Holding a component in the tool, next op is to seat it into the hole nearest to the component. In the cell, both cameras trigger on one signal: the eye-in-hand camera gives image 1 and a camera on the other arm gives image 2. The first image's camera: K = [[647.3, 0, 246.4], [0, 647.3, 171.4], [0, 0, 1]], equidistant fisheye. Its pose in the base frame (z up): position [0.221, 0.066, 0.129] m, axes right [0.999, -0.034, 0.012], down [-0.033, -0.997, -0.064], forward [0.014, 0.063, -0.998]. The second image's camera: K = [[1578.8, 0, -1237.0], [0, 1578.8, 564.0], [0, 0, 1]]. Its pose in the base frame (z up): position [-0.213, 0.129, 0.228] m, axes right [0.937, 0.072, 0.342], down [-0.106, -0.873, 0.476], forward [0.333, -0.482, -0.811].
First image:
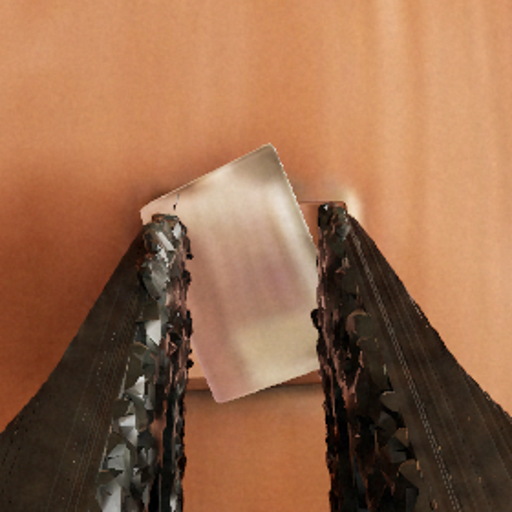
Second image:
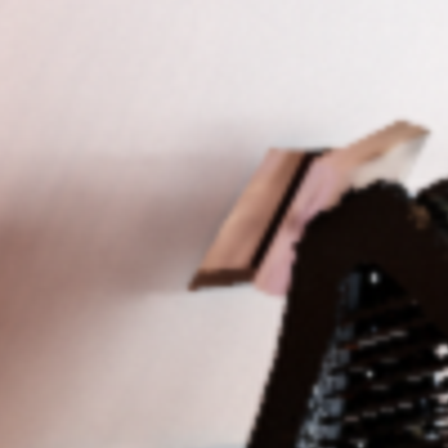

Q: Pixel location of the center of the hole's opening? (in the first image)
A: [246, 296]
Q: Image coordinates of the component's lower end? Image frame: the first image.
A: [245, 272]
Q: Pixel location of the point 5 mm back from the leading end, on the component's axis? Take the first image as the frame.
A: [244, 280]
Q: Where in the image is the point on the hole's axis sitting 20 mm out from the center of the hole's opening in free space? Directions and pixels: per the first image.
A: [248, 315]
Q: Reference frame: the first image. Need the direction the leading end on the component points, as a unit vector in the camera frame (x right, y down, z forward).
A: [0.01, -0.06, 1.00]
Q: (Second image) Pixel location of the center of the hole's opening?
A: [276, 217]
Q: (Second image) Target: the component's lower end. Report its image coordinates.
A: [322, 206]
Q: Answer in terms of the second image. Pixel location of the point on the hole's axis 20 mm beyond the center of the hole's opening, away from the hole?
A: [383, 245]
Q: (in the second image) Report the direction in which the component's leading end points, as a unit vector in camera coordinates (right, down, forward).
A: [-0.31, -0.58, 0.75]
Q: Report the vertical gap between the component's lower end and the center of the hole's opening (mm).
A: 7
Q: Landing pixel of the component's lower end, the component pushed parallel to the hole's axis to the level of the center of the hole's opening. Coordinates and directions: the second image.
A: [286, 197]
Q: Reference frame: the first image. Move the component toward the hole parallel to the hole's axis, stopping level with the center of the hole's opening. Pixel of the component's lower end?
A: [244, 268]
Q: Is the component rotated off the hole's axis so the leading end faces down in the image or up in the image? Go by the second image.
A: Up
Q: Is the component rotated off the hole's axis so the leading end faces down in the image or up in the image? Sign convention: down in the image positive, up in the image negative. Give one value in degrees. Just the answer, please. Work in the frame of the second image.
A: -7
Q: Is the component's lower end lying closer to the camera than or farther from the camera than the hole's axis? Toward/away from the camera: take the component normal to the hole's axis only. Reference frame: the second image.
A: Closer
